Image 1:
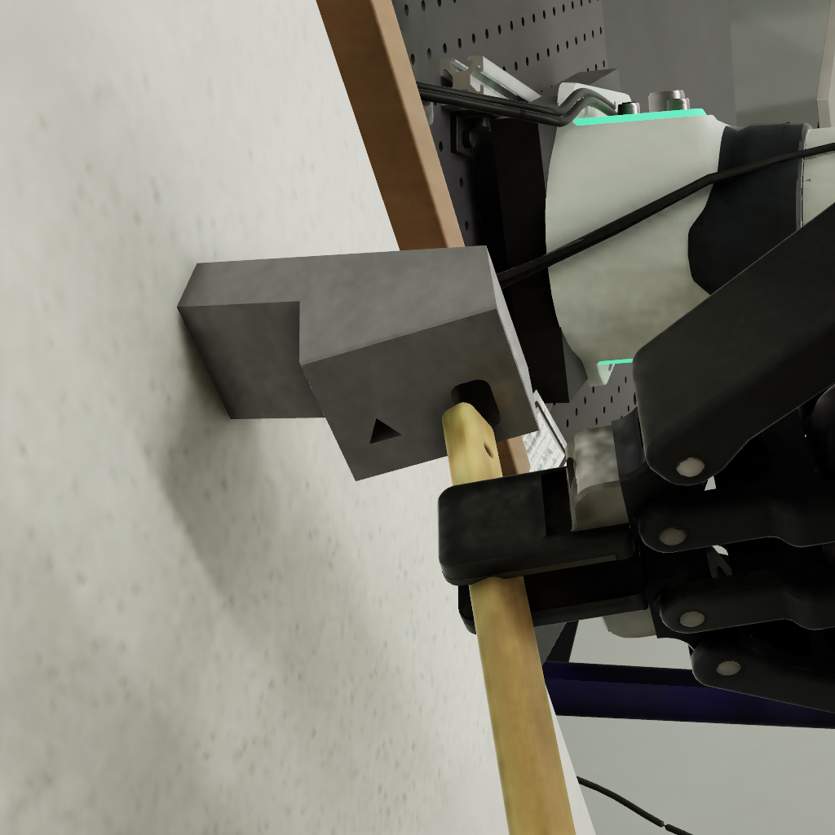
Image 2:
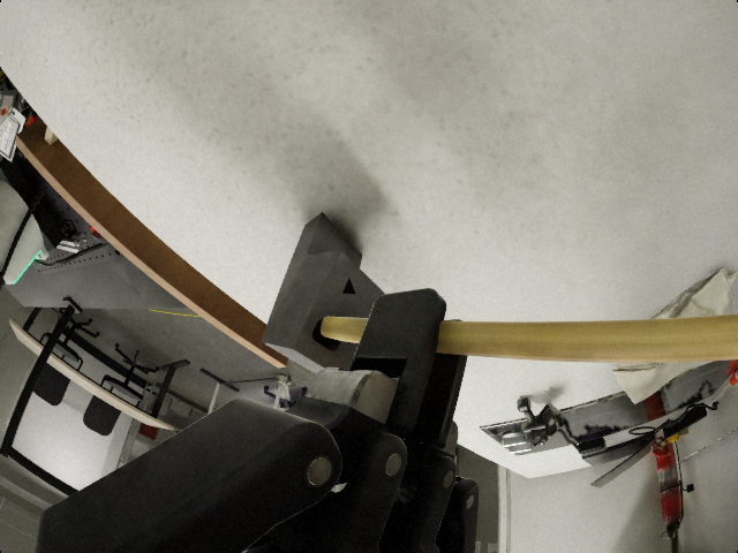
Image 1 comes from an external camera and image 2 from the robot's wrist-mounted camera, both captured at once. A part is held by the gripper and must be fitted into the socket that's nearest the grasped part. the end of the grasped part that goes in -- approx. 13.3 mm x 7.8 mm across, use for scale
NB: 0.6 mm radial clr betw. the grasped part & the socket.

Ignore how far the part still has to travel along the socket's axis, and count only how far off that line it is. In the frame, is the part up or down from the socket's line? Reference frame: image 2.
It's up from the line in the frame.
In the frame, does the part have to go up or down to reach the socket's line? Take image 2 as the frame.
It has to go down in the frame.
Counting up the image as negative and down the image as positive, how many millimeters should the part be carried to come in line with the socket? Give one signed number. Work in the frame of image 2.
+3.1 mm
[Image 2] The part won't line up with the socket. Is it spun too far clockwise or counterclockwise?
It's spun 16° too far counterclockwise.
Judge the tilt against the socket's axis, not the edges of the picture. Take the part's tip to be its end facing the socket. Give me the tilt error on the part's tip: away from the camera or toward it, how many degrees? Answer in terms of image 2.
Away from the camera, 4°
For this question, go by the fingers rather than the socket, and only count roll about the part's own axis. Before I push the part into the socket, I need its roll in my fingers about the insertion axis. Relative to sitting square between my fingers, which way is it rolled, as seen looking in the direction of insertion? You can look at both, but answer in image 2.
Counterclockwise
